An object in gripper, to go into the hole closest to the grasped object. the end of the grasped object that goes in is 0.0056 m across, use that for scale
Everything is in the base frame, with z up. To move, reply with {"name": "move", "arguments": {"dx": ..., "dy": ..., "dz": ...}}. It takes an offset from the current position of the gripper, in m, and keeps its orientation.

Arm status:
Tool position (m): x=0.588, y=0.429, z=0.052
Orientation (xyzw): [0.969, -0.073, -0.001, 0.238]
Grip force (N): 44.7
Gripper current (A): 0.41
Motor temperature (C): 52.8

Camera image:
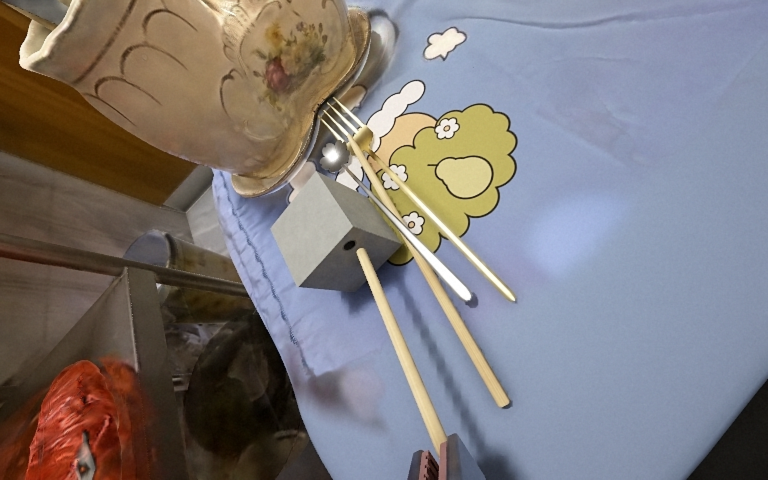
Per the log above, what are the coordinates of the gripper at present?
x=0.588, y=0.429, z=0.052
